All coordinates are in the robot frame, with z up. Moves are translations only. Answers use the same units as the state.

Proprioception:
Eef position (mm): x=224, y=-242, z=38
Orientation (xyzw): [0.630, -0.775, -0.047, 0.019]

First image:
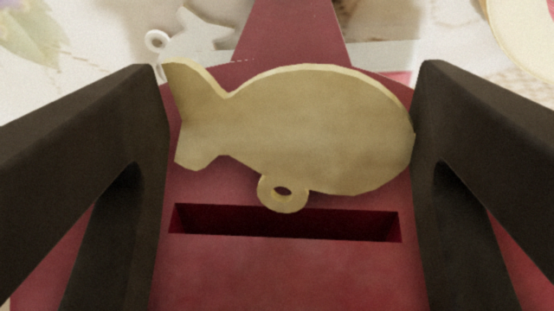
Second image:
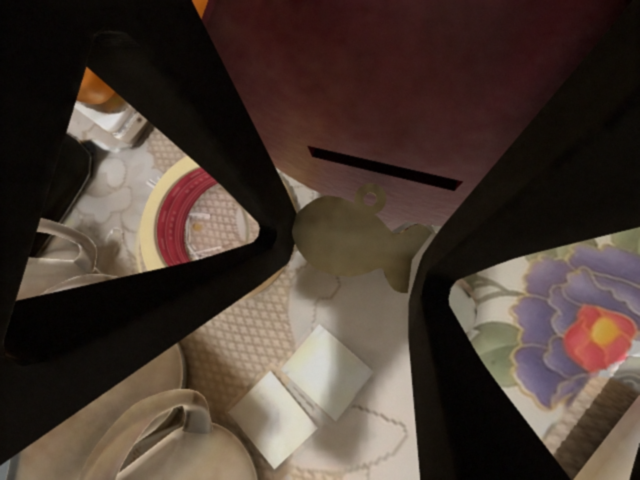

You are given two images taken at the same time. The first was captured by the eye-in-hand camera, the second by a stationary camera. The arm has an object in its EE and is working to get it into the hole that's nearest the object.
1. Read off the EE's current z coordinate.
38
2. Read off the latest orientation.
[0.630, -0.775, -0.047, 0.019]
